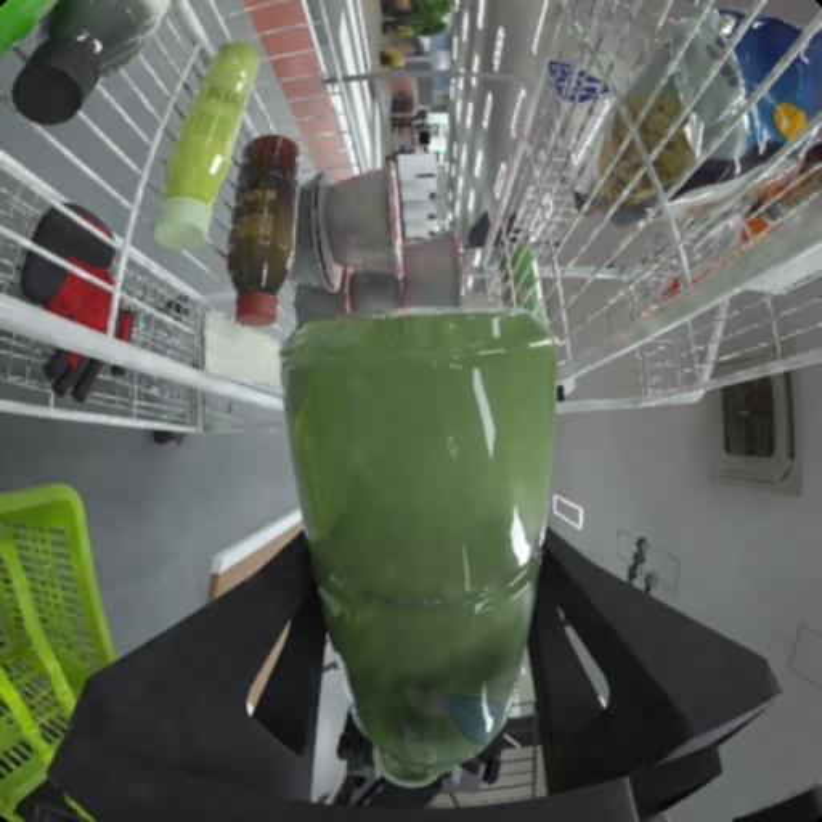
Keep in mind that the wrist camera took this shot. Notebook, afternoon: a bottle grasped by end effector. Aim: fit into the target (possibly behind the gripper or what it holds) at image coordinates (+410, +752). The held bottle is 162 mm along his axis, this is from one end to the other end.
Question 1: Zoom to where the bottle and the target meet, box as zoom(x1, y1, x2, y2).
zoom(300, 592, 530, 822)
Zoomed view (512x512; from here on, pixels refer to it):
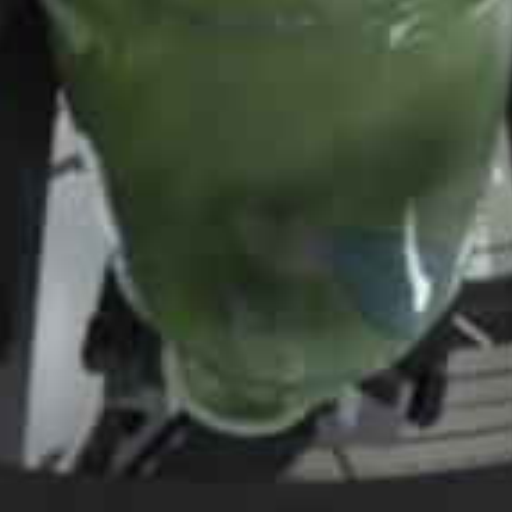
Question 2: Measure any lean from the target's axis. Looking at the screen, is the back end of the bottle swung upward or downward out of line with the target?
upward
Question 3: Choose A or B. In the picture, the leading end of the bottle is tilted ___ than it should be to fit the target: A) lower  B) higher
A
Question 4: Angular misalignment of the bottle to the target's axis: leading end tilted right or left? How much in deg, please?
0°
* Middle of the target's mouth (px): (246, 356)
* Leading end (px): (295, 350)
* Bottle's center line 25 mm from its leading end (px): (293, 291)
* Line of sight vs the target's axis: 11°
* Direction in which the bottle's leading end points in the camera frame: [0.05, 0.96, 0.28]
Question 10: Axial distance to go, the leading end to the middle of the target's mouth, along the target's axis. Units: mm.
Hard to tell from nearly end-on: about 0 to 11 mm. A side view would settle it.
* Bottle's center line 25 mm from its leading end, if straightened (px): (293, 324)
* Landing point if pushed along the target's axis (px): (295, 355)
